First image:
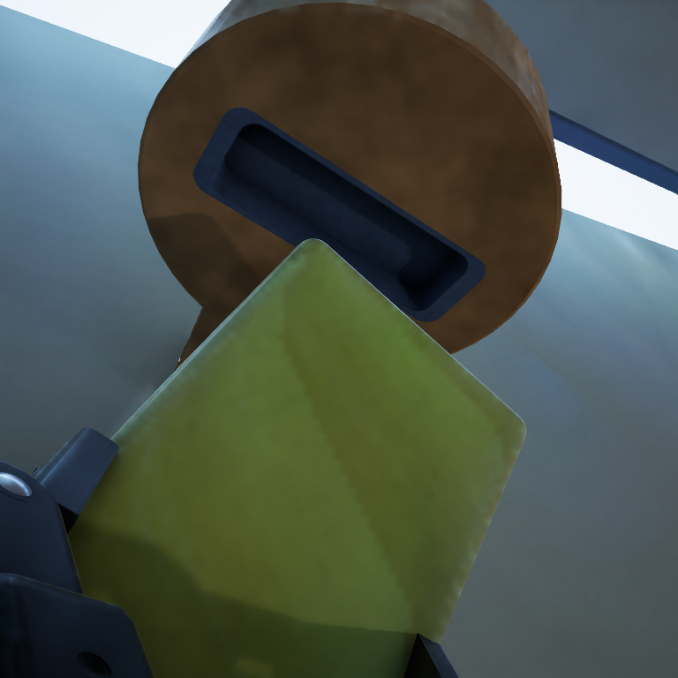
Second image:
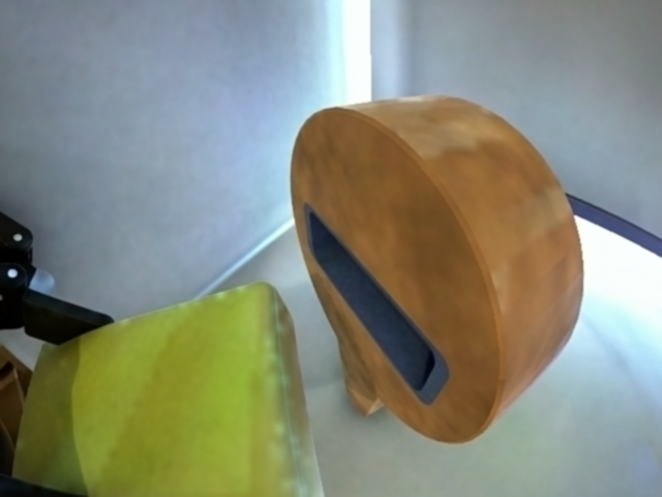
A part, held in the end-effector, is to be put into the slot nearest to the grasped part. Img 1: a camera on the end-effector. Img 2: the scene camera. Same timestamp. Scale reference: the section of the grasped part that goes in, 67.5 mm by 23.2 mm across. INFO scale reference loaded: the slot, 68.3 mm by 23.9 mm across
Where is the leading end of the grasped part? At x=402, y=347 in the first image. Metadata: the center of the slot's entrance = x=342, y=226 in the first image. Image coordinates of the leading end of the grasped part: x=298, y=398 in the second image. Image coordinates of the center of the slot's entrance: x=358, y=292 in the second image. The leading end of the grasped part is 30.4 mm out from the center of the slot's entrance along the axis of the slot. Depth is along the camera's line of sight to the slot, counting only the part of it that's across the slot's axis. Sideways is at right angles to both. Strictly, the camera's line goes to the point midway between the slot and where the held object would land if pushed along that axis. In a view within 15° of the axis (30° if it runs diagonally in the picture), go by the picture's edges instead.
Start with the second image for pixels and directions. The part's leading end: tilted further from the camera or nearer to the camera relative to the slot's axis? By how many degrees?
Nearer, 17 degrees

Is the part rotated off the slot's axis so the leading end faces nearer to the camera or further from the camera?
Nearer

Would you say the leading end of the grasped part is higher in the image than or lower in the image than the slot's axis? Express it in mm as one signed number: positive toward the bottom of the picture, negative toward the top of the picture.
19

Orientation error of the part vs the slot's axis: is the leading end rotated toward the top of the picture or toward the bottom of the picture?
Down

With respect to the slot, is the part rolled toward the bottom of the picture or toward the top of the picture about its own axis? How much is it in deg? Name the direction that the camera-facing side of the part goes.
Up, 1 degree

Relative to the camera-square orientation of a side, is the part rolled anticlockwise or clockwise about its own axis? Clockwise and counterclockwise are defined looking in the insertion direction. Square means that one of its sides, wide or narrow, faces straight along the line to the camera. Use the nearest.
Anticlockwise

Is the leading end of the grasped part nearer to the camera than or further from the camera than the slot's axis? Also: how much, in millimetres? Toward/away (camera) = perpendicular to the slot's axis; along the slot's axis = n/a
Nearer, 11 mm

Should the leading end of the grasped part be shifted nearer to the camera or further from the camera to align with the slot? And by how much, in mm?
Further, 11 mm
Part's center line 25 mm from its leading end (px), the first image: x=354, y=419
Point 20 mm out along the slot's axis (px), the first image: x=331, y=274
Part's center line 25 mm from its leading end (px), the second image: x=210, y=413
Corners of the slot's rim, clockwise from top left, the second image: x=308, y=207, x=438, y=357, x=418, y=395, x=314, y=256
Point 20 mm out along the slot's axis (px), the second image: x=299, y=319
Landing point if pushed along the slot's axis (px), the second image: x=400, y=345
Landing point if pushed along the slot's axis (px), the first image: x=410, y=268
